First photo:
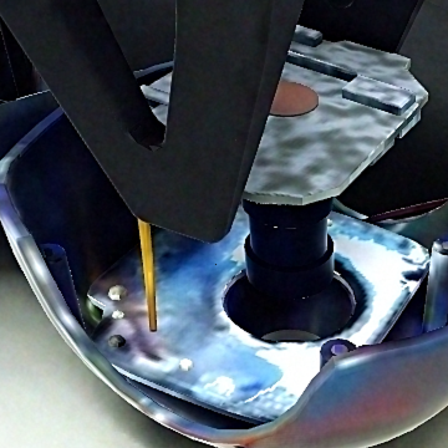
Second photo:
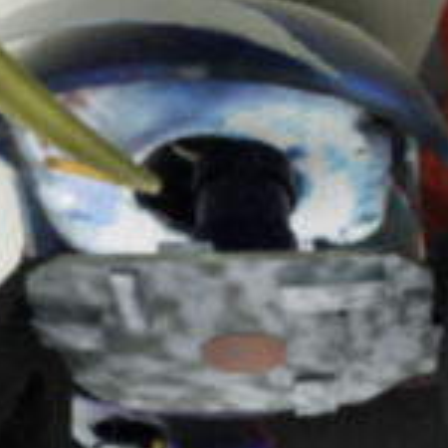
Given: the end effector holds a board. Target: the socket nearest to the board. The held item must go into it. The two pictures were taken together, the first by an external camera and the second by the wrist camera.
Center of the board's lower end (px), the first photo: (290, 273)
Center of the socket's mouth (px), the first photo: (289, 298)
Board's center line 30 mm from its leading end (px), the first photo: (284, 119)
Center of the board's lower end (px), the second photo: (244, 173)
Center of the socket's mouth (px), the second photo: (208, 188)
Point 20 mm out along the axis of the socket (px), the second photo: (204, 287)
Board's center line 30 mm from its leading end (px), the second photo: (243, 332)
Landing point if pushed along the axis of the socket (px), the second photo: (243, 172)
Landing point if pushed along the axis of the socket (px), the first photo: (290, 275)
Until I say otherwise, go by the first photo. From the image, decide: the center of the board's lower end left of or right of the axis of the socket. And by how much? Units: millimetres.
Right, 0.2 mm
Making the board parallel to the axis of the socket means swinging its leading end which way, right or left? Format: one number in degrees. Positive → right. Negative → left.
-1
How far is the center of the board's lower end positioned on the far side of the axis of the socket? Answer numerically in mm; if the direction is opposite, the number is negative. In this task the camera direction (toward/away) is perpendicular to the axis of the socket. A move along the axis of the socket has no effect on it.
7.0
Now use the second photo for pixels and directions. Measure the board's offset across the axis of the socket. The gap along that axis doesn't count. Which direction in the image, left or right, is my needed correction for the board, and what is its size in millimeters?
Left, 5.8 mm
